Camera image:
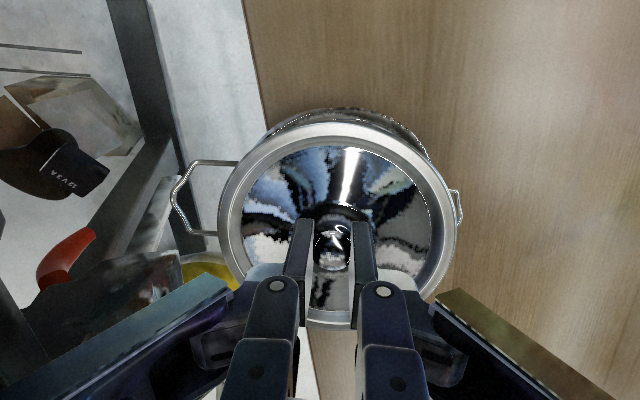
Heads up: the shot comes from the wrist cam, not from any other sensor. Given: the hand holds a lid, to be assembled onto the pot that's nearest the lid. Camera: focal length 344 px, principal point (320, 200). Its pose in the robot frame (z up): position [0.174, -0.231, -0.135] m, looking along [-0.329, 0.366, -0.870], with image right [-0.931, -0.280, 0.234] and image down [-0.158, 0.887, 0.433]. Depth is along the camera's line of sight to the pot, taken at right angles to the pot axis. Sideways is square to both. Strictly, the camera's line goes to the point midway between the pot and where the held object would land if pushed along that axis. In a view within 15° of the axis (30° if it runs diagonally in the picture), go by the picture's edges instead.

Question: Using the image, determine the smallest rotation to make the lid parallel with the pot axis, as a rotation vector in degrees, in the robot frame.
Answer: [3, -18, 0]

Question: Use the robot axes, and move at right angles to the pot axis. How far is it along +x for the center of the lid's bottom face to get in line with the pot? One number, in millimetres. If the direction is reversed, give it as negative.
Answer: -5.9

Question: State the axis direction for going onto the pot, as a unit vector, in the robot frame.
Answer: [0.00, 0.00, -1.00]

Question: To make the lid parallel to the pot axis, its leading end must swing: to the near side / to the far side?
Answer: near side

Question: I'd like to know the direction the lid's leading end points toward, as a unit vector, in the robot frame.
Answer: [-0.32, -0.05, -0.95]

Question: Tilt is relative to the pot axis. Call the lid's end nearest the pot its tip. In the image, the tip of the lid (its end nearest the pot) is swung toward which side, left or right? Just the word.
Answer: right

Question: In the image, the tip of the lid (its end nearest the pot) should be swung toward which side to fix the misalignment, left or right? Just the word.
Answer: left
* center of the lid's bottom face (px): (333, 237)
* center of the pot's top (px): (338, 216)
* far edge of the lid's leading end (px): (370, 310)
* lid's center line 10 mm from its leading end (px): (332, 249)
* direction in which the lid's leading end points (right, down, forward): [0.09, -0.41, 0.91]
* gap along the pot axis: 15.1 mm
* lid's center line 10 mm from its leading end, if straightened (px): (340, 250)
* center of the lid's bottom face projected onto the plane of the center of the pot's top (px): (324, 219)
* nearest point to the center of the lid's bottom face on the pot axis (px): (348, 233)
